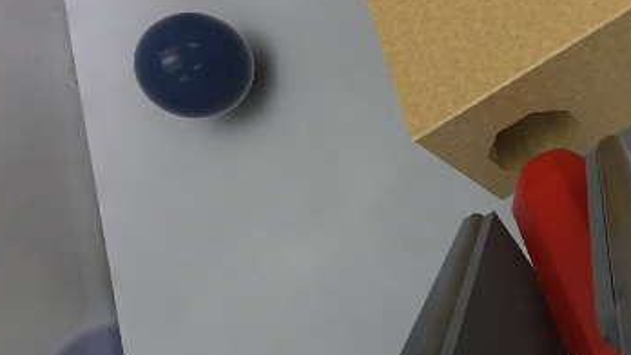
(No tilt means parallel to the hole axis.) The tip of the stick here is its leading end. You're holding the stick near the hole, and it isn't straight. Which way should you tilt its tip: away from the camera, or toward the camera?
away

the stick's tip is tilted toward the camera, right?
yes

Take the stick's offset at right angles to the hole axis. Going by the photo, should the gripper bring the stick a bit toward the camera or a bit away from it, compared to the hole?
A bit away from the camera, 4 mm.

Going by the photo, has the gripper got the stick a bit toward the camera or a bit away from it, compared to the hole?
A bit toward the camera, 4 mm.

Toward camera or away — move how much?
4 mm away from the camera.
